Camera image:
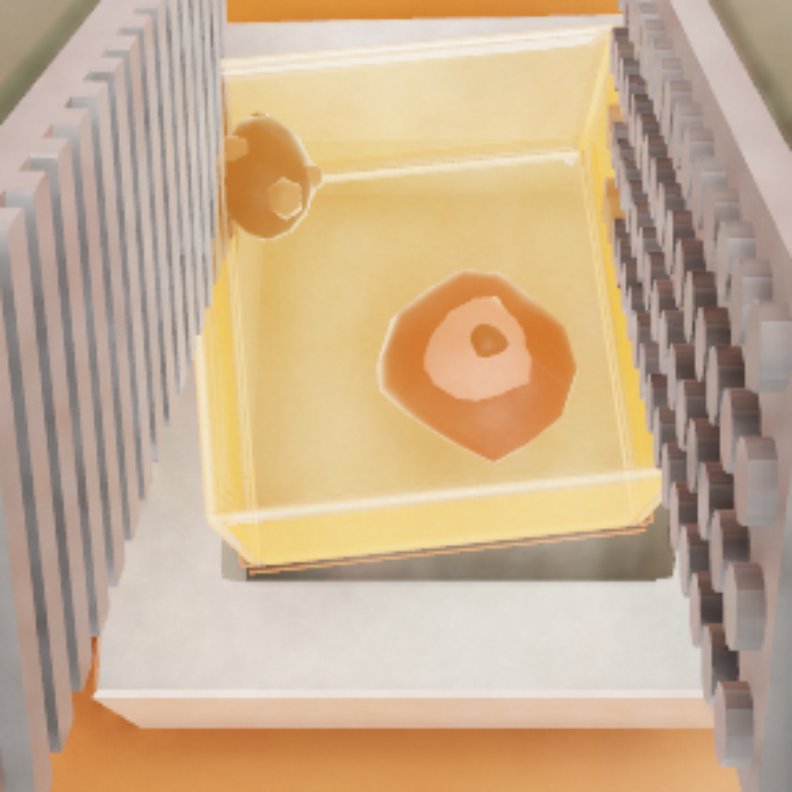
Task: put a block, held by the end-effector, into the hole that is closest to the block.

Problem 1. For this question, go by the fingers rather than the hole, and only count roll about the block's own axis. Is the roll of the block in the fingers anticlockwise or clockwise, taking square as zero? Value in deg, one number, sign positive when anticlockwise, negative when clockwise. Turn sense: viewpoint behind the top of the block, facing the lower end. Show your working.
Across its lower end, its midline runs from (226,370) to (621,330)
Square in the fingers, that would run from (226,348) to (623,352)
So it's rolled about 7° anticlockwise
Final answer: +7
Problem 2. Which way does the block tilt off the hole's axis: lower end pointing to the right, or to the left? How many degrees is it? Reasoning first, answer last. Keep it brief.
Lower end at (425,350)
10 mm back along its center line: (423,294)
If it were straight, that would be at (412,298)
The difference has a component of 11.9 px to the right
At about 15.2 px/mm, that's 11.9 / 15.2 = 0.8 mm
Its top leans asin(0.8 / 10) = 5° that way, so its lower end points to the left
Final answer: left, 5°
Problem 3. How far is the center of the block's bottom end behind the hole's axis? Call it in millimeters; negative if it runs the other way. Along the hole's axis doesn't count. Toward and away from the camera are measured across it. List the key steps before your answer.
Lower end at (425,350), hole at (449,351)
Gap along the axis ≈ 2.6 mm
Pushed straight in, it lands at (428,362)
Its miss has a component of 6.2 px toward the viewer
Scale that way ≈ 12.95 px/mm
Offset = 6.2 / 12.95 = 0.5 mm
Final answer: -0.5
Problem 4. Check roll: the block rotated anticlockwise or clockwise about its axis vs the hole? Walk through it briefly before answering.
Across its lower end, its midline runs from (226,370) to (621,330)
Matched to the hole, that would run from (226,347) to (623,353)
So it's rolled about 7° anticlockwise
Final answer: anticlockwise
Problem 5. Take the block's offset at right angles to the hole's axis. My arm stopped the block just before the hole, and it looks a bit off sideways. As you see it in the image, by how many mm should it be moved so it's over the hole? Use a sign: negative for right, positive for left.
-1.7 mm
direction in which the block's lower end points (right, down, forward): [-0.02, 0.33, 0.94]
